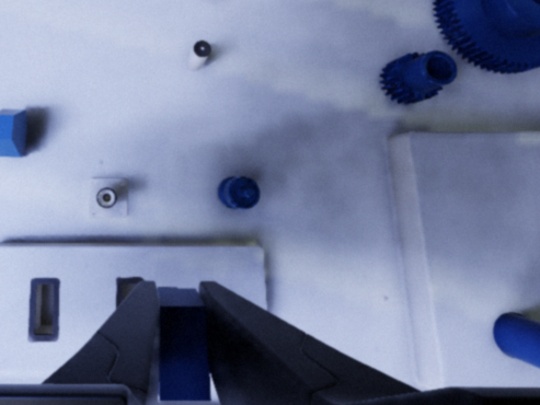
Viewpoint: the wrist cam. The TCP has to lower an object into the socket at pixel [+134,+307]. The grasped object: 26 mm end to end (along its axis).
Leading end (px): (170, 315)
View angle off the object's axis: 19°
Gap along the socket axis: 37 mm
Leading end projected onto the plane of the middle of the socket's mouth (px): (159, 285)

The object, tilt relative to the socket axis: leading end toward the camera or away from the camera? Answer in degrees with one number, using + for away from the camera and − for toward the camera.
-1

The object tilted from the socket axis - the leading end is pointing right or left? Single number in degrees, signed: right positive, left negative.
1

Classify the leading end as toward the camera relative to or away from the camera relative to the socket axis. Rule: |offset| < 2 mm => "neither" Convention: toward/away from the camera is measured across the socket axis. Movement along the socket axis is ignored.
Toward

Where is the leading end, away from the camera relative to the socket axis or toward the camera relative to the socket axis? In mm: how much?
Toward, 6 mm
